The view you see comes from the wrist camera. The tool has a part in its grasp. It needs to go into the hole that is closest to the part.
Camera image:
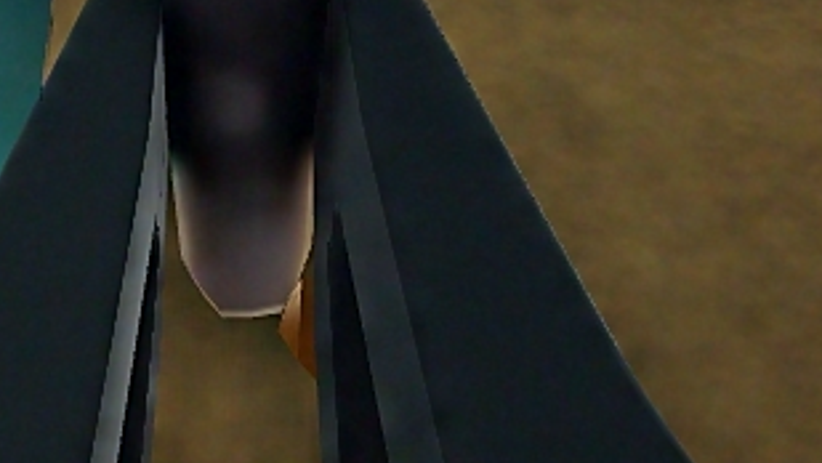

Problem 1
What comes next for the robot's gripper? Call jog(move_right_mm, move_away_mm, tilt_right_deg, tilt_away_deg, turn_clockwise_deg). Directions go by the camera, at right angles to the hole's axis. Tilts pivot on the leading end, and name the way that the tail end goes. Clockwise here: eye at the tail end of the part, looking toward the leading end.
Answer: jog(8.0, 0.9, -1, 0, 0)
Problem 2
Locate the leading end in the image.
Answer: (247, 273)
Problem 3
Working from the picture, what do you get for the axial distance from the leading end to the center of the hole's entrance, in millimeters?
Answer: 11.0 mm
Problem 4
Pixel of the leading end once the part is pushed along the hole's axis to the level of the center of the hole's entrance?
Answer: (249, 329)
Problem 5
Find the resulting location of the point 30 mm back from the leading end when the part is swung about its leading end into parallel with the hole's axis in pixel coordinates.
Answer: (239, 52)
